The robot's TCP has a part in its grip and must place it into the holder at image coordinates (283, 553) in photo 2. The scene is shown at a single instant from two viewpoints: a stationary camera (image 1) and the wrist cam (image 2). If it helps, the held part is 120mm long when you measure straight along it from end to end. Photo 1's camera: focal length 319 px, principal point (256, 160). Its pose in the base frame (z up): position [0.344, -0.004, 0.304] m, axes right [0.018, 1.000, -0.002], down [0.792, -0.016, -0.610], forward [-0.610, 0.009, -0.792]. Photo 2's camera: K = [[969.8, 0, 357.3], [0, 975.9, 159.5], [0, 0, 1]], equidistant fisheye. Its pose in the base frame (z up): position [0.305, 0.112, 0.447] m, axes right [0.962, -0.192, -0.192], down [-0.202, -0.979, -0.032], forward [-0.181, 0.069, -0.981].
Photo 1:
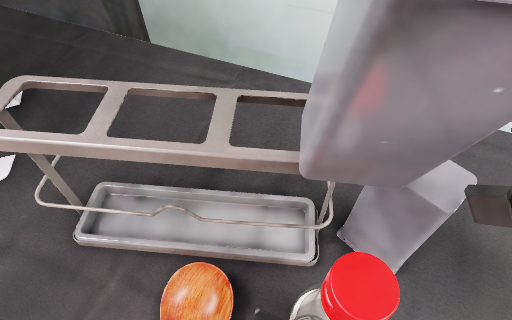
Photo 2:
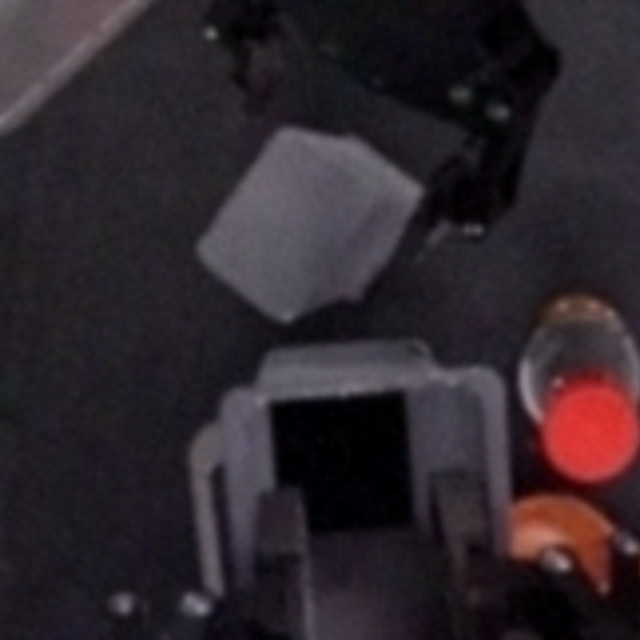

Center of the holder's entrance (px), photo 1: (281, 122)
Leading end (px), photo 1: (352, 147)
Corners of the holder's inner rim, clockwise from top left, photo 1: (237, 94), (330, 100), (333, 154), (227, 146)
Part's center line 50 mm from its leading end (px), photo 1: (390, 97)
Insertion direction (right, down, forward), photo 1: [0.00, 0.61, 0.79]
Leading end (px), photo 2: (339, 439)
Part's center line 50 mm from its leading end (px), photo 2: (350, 473)
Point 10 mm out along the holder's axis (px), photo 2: (275, 564)
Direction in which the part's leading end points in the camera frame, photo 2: [-0.07, 0.11, 0.99]
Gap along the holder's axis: 7.7 mm
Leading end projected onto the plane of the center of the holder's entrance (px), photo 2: (345, 433)
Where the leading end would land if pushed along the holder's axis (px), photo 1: (349, 156)
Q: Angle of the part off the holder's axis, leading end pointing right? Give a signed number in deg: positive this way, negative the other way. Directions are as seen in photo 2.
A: -15
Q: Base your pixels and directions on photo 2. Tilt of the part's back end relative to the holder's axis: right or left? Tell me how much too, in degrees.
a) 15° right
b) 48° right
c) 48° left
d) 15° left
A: a
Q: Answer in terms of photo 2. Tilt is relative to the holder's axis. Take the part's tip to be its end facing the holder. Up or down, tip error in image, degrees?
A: Down 5°
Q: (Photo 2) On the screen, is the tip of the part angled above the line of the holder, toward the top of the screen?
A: No
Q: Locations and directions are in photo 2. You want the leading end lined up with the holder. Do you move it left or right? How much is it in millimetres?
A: Left, 20.2 mm
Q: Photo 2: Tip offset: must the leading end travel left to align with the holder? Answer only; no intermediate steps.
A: Yes
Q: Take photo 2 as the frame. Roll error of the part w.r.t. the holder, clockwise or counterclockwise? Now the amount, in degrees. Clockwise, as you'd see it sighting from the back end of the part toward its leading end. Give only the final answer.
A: 0°
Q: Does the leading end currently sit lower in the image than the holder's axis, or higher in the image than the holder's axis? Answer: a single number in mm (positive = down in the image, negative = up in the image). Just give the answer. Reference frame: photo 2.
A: -41.5
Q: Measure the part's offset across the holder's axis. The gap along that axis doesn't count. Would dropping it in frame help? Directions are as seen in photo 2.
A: Yes
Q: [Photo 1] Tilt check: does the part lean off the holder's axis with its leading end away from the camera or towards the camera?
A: Away
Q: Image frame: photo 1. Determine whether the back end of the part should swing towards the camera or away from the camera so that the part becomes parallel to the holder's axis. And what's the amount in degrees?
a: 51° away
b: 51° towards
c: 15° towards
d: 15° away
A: d
